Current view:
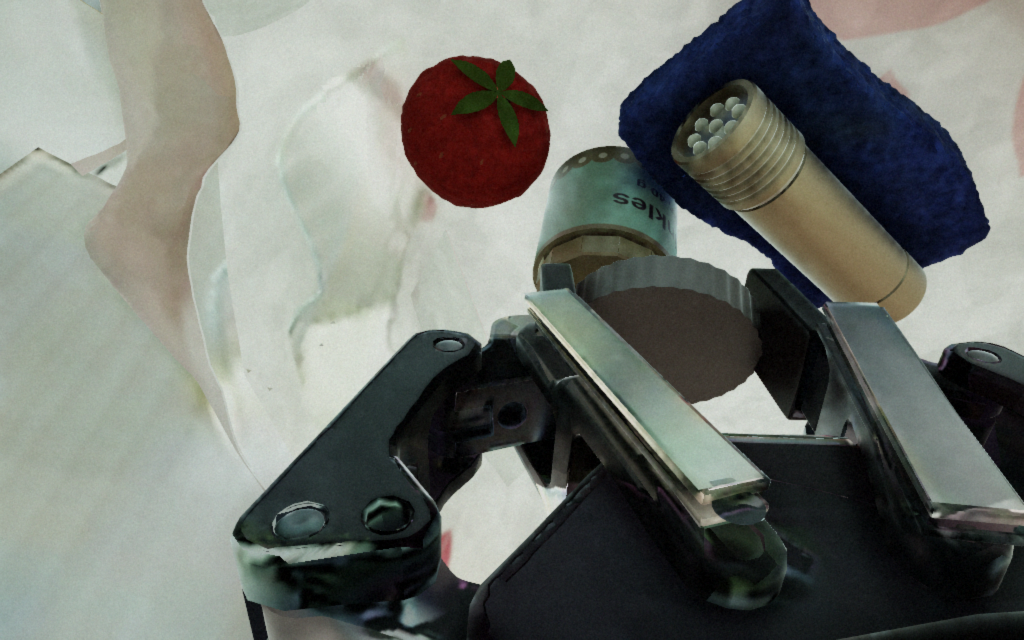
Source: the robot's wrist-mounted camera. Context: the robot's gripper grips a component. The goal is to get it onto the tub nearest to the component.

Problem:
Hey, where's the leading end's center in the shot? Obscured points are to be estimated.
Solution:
[658, 322]

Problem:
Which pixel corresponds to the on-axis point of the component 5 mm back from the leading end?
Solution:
[657, 337]

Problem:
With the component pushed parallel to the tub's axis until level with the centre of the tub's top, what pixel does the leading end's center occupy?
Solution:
[661, 241]

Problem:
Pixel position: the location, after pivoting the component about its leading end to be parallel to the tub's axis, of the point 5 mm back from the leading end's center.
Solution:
[657, 337]

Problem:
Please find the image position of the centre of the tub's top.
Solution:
[601, 299]

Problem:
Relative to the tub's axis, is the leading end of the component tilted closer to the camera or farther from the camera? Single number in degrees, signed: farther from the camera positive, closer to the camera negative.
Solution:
0.2

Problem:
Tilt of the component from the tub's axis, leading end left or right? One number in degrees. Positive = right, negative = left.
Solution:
-0.5

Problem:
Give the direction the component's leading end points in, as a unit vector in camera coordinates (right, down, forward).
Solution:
[0.16, -0.77, 0.62]

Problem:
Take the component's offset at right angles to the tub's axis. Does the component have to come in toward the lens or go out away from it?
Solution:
out

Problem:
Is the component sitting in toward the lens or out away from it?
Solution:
in
